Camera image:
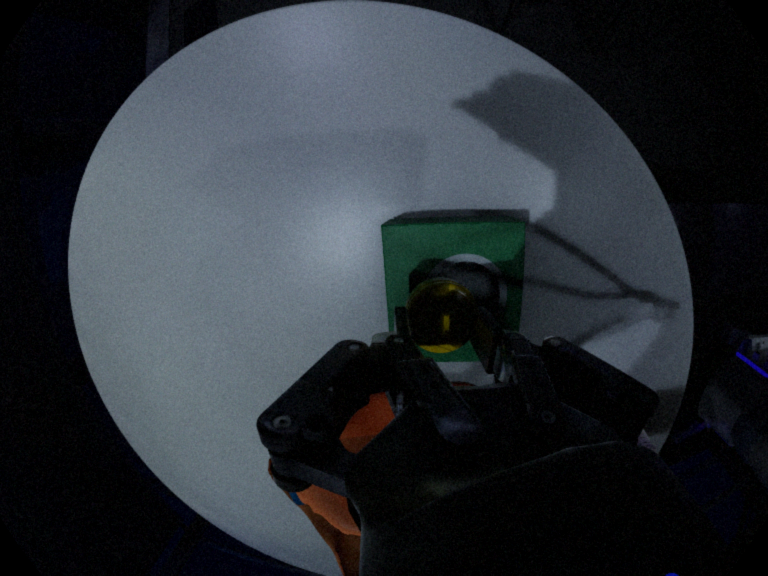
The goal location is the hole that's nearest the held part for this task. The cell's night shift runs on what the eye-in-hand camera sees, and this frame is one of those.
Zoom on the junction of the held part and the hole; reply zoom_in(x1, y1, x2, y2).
zoom_in(330, 190, 560, 420)
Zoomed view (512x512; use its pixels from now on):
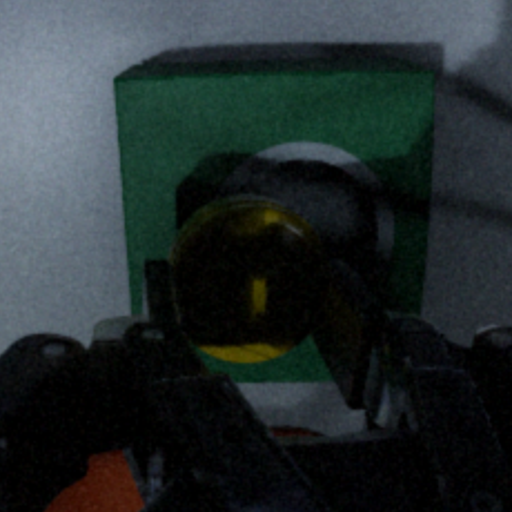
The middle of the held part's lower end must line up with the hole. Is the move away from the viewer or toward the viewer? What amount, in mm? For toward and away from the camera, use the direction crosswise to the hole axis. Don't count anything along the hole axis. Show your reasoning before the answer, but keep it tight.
Leading end at (243,270), hole at (301,235)
Gap along the axis ≈ 7.7 mm
Pushed straight in, it lands at (243,259)
Its miss has a component of 17.1 px away from the viewer
Scale that way ≈ 3.51 px/mm
Offset = 17.1 / 3.51 = 4.9 mm
=> toward, 4.9 mm
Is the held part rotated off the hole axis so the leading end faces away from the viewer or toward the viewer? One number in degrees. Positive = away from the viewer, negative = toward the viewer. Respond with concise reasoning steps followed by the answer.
If it were straight, the held part would be seen about 23° from end-on
It's seen about 20° from end-on
Its back end leans 23 - 20 = 3° toward the viewer, so its leading end points away from the viewer
=> 3
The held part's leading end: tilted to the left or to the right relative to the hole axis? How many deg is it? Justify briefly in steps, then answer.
Leading end at (243,270)
10 mm back along its center line: (248,282)
If it were straight, that would be at (243,286)
The difference has a component of 6.1 px to the right
At about 4.07 px/mm, that's 6.1 / 4.07 = 1.5 mm
Its back end leans asin(1.5 / 10) = 9° that way, so its leading end points to the left
=> left, 9 degrees
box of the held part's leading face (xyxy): [166, 194, 318, 341]
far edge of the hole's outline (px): (307,305)
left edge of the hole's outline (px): (224,244)
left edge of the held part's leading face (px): (166,281)
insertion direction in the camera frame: [0.17, -0.32, 0.93]
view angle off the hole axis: 21 degrees
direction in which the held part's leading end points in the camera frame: [0.03, -0.23, 0.97]
